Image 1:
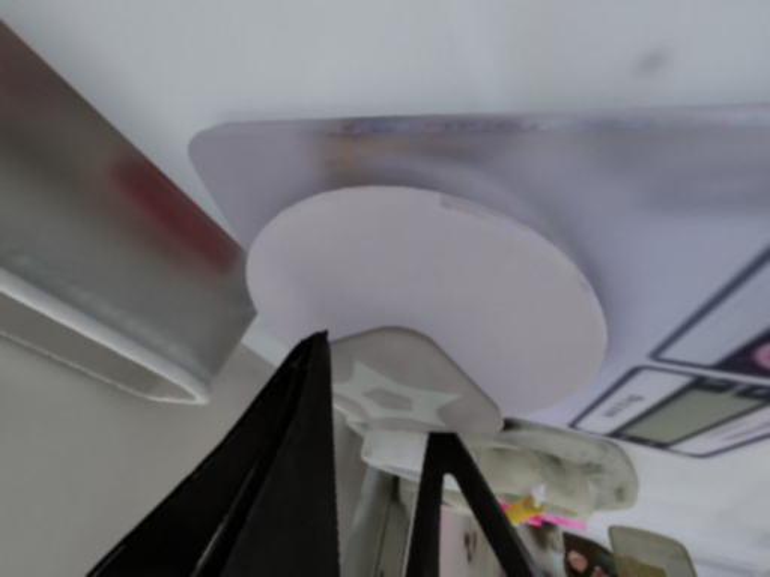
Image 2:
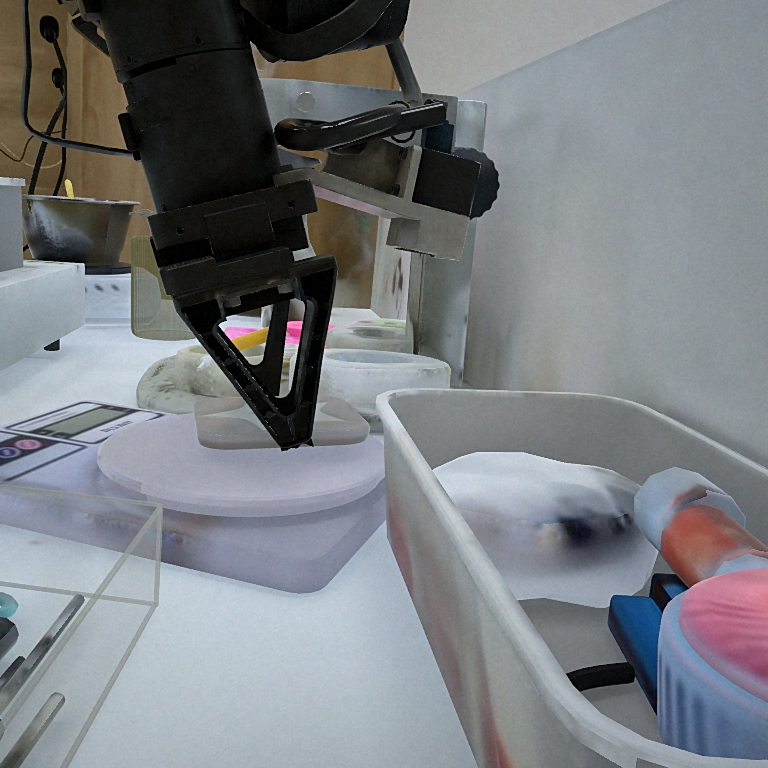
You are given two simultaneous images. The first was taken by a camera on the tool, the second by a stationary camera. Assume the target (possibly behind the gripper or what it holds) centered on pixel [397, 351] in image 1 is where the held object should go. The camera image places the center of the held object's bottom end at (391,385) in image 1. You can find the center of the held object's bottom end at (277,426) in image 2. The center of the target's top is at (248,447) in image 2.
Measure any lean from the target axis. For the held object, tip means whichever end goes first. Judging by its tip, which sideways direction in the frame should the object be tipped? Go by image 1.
Right
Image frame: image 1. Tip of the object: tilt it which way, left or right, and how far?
3° to the right
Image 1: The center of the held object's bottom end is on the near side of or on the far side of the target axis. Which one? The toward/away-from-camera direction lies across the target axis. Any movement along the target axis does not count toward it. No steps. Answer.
far side
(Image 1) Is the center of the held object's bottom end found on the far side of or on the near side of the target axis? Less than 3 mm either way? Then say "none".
far side
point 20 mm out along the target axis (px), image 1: (383,402)
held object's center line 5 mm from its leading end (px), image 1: (389,396)
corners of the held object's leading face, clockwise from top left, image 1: (280,354), (411,316), (511,418), (382,418)
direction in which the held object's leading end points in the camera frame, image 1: [0.22, -0.71, 0.67]
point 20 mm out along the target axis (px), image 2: (250,402)
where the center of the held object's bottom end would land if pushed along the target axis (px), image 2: (277,435)
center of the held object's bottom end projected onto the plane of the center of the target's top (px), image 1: (394,376)
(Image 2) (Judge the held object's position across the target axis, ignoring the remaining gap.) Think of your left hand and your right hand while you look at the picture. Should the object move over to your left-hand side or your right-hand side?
It should move over to the left-hand side.
